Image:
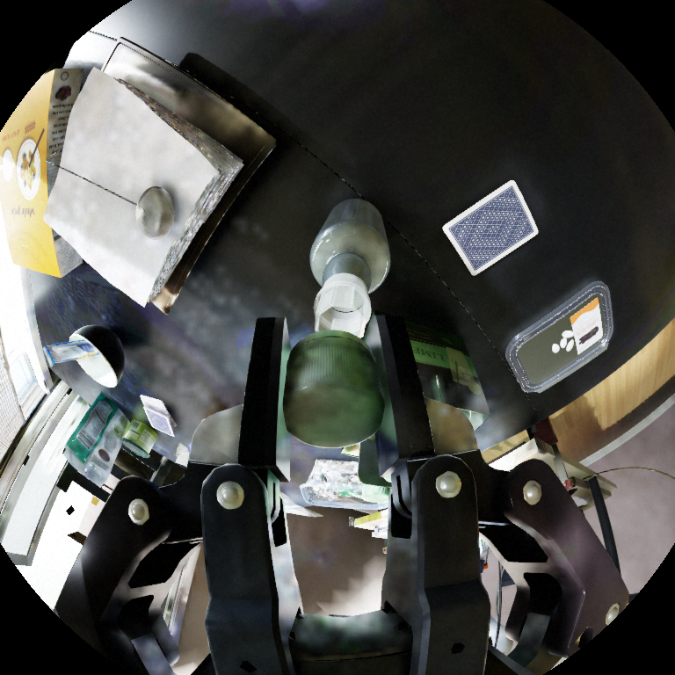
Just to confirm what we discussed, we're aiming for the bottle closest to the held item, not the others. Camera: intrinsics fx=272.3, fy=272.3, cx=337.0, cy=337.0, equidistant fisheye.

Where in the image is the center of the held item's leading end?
(331, 366)

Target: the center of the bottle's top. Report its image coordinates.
(339, 325)

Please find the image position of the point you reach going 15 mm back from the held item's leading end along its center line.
(333, 405)

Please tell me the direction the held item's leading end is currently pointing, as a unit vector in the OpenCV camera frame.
[-0.05, -0.55, 0.84]

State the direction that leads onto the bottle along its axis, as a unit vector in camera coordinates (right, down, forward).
[0.10, -0.61, 0.78]

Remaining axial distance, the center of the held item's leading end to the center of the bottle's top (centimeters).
2.9 cm

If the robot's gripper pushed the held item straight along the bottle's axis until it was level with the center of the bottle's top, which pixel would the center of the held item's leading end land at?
(340, 311)

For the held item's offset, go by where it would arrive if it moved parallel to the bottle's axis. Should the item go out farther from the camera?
Yes

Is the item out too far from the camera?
No

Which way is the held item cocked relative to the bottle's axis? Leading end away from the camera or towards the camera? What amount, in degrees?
6 degrees away

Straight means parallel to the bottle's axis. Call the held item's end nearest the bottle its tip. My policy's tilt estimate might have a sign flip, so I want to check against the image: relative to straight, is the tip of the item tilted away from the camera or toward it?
The tip is tilted away from the camera.

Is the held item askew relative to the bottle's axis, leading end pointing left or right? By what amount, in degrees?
8 degrees left

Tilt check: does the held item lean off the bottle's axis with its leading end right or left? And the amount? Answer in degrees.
8 degrees left

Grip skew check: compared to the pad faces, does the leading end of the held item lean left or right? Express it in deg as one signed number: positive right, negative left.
1
